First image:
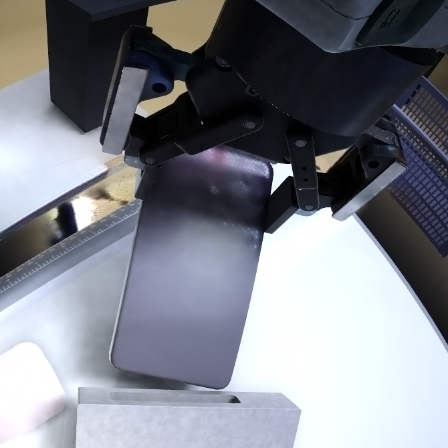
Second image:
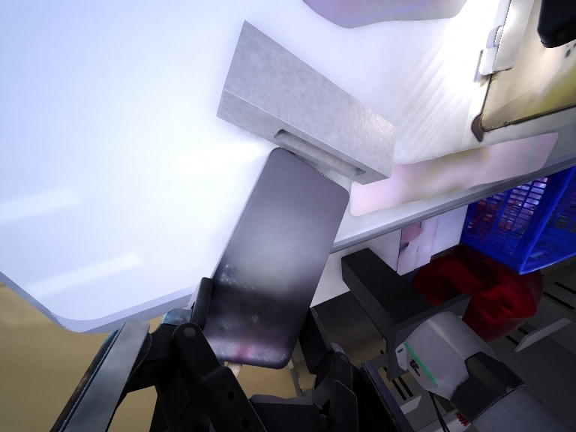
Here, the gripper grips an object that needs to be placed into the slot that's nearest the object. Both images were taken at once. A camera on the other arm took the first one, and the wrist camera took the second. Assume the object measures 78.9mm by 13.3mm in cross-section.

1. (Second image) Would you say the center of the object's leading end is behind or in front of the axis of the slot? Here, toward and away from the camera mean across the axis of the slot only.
Behind
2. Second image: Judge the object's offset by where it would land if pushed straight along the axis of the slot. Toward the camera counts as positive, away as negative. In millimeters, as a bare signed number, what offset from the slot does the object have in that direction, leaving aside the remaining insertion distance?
-14
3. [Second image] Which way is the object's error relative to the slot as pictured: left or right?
Left
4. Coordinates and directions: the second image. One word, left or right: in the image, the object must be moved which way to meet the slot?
right
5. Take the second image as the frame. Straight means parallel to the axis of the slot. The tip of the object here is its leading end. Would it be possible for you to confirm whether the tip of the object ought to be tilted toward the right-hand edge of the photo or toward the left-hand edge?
It ought to be tilted toward the left-hand edge.
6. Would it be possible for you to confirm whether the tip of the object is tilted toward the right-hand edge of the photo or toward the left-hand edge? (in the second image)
It is tilted toward the right-hand edge.
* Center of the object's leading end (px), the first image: (168, 378)
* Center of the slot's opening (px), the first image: (176, 397)
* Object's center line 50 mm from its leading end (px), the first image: (186, 299)
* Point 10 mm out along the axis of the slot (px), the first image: (178, 381)
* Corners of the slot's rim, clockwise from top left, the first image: (109, 391), (234, 395), (242, 403), (111, 400)
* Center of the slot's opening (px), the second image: (323, 156)
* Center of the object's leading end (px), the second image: (314, 171)
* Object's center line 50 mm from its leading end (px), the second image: (291, 226)
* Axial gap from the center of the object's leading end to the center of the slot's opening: 7 mm
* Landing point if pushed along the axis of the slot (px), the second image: (315, 163)
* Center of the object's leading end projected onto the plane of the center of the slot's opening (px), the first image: (167, 389)
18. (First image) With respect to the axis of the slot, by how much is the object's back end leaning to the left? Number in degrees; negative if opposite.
-8.0
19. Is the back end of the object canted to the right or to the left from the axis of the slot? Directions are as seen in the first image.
Right
